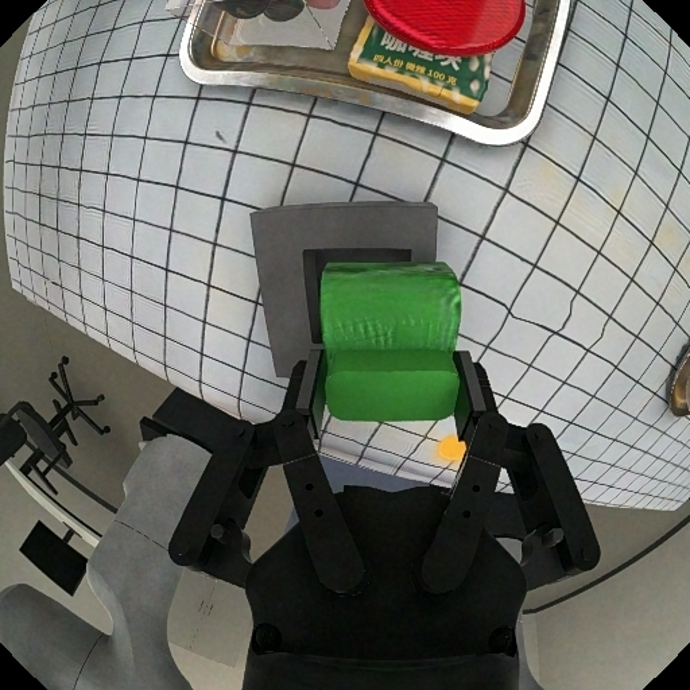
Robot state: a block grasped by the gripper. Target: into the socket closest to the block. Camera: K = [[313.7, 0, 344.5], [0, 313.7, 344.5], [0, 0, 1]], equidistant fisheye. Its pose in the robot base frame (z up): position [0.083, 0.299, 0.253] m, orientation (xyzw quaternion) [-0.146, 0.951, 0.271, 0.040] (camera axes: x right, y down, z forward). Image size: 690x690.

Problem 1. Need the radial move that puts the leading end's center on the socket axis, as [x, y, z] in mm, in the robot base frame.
[17.8, 6.3, 0.0]
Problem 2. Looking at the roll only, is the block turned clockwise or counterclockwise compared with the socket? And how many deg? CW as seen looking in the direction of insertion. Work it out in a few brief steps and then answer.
Across its leading end, its midline runs from (330, 315) to (442, 315)
Matched to the socket, that would run from (329, 315) to (442, 315)
So it's rolled about 0°
Final answer: 0°
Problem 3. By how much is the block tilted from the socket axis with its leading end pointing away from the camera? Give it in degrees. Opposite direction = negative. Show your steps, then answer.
If it were straight, the block would be seen about 25° from end-on
It's seen about 24° from end-on
Its back end leans 25 - 24 = 1° closer to the camera, so its leading end points farther from the camera
Final answer: +1
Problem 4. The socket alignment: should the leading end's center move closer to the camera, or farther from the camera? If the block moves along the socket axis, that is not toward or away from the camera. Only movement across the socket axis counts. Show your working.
Leading end at (386, 315), socket at (358, 300)
Gap along the axis ≈ 23.3 mm
Pushed straight in, it lands at (387, 299)
Its miss has a component of 6.0 px closer to the camera
Scale that way ≈ 1.45 px/mm
Offset = 6.0 / 1.45 = 4.1 mm
Final answer: Farther
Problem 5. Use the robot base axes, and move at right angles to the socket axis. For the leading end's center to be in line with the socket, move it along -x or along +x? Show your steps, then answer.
Move right ≈ -18.4 mm, along [-0.99, -0.12, 0.00]
Move farther from the camera ≈ 4.1 mm, along [-0.12, 0.99, 0.00]
x: -18.4 × -0.99 + 4.1 × -0.12 = 17.7 mm
Final answer: +x
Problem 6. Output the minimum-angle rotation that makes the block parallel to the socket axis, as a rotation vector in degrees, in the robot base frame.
[-2, 4, 0]
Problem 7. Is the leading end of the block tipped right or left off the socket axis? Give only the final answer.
Left
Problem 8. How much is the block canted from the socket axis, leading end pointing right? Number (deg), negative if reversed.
-4
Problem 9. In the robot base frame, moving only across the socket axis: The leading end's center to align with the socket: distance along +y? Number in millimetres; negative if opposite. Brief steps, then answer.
Move right ≈ -18.4 mm, along [-0.99, -0.12, 0.00]
Move farther from the camera ≈ 4.1 mm, along [-0.12, 0.99, 0.00]
y: -18.4 × -0.12 + 4.1 × 0.99 = 6.3 mm
Final answer: +6.3
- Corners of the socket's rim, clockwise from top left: (301, 249), (414, 248), (409, 347), (311, 343)
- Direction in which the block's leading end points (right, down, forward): [0.08, -0.49, 0.87]
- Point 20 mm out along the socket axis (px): (354, 312)
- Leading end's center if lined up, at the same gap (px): (353, 315)
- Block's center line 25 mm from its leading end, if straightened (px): (384, 336)
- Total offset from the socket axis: 18.8 mm
